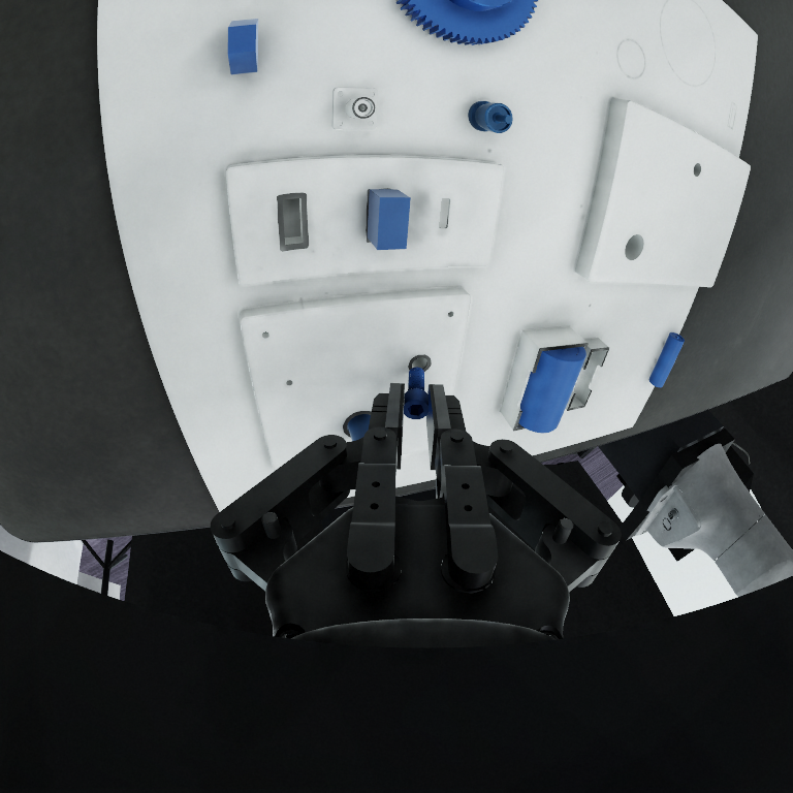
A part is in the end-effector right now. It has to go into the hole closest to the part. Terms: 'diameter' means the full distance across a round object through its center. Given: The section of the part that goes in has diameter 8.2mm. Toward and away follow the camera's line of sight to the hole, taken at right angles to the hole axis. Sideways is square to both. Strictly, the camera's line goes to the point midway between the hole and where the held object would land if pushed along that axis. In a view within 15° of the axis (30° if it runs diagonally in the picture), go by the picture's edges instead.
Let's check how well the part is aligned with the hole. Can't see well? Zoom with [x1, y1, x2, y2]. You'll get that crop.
[360, 330, 470, 440]
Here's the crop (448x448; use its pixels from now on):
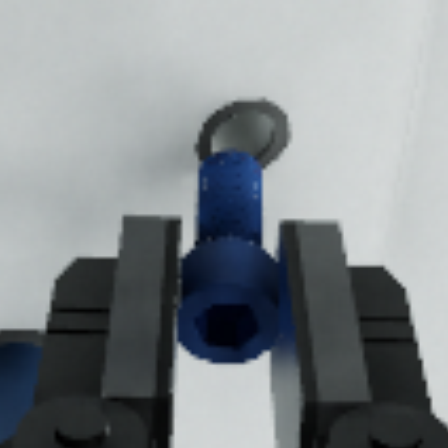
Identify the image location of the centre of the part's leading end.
[229, 172]
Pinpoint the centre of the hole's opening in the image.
[243, 139]
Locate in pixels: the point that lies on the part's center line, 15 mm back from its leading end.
[228, 248]
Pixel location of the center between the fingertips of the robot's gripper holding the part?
[226, 319]
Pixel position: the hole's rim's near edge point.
[230, 116]
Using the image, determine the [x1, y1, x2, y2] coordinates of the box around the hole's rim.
[211, 111, 275, 166]
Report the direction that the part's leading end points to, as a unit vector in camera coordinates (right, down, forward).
[0.05, -0.65, 0.76]
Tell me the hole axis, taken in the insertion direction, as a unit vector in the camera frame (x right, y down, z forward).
[-0.29, -0.63, 0.72]
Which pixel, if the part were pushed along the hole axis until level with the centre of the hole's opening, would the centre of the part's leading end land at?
[215, 147]
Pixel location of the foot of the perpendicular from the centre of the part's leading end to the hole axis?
[258, 164]
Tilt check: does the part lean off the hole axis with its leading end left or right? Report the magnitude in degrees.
right, 18°
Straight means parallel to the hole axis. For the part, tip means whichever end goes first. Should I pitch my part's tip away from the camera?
No.
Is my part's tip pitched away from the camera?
Yes.
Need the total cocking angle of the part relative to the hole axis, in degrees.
20°
